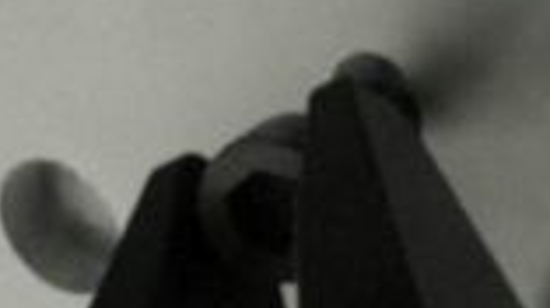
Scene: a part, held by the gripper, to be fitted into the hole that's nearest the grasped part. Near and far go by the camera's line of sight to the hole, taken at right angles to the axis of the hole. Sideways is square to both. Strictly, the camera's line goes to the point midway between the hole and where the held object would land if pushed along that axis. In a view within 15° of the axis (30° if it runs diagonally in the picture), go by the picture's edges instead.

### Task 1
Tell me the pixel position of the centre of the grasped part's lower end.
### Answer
(382, 120)
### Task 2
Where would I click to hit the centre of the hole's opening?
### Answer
(372, 94)
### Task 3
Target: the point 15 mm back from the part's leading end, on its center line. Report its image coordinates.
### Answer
(325, 166)
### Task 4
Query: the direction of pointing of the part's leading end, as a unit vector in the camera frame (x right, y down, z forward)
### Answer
[0.31, -0.24, 0.92]
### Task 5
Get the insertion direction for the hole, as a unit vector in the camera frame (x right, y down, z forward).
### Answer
[0.45, -0.38, 0.81]
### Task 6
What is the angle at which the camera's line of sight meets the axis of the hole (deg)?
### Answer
38
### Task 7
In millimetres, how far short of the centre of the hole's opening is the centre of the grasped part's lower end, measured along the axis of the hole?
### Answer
3.3 mm
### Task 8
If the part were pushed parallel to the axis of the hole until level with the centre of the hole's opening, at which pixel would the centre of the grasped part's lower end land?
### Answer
(398, 107)
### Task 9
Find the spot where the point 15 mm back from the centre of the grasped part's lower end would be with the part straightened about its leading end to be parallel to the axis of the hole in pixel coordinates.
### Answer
(303, 188)
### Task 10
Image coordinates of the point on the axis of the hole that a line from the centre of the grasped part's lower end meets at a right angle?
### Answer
(355, 108)
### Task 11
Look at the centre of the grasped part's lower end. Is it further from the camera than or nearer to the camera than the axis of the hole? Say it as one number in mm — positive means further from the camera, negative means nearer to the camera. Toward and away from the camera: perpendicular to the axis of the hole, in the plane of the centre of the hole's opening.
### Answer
-1.6
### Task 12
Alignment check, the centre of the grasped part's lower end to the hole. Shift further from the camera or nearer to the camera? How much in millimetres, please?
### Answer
1.6 mm further
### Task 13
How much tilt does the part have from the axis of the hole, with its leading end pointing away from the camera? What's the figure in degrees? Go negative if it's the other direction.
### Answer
13
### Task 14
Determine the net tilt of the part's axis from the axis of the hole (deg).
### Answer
13
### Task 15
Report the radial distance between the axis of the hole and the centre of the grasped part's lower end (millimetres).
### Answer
3.0
